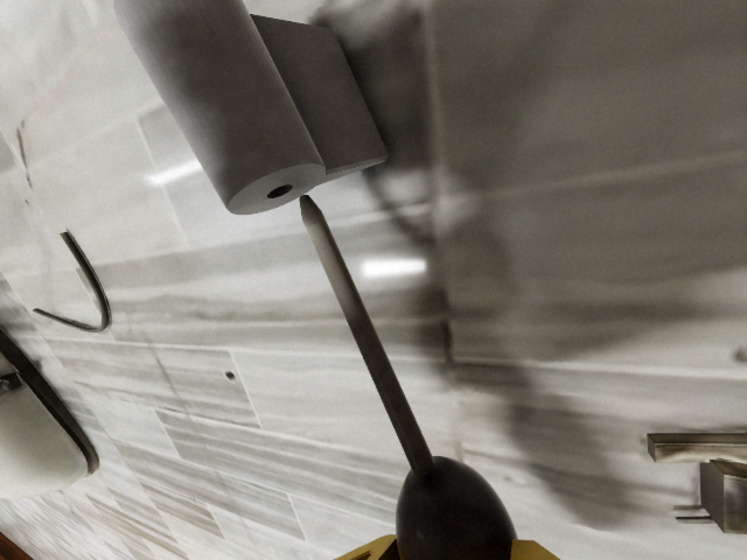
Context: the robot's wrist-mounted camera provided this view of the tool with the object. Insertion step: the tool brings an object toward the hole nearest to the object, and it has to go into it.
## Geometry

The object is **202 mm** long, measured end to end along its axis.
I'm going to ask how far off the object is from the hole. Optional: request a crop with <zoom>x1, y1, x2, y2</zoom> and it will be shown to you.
<zoom>240, 160, 360, 280</zoom>
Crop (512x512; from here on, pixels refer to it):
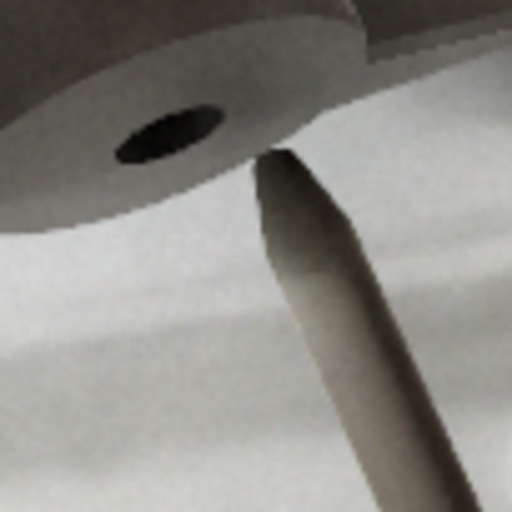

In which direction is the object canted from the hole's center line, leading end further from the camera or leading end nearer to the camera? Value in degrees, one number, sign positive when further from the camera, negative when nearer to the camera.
15

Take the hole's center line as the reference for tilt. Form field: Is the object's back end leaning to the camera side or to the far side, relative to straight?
The back end leans 15° to the camera side.
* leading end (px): (273, 161)

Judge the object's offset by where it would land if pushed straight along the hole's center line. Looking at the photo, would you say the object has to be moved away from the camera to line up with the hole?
No

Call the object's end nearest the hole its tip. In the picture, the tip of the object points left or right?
right

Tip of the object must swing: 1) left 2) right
1
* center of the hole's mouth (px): (171, 135)
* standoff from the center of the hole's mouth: 3 mm
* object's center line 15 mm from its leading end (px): (359, 353)
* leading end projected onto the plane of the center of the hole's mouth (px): (253, 122)
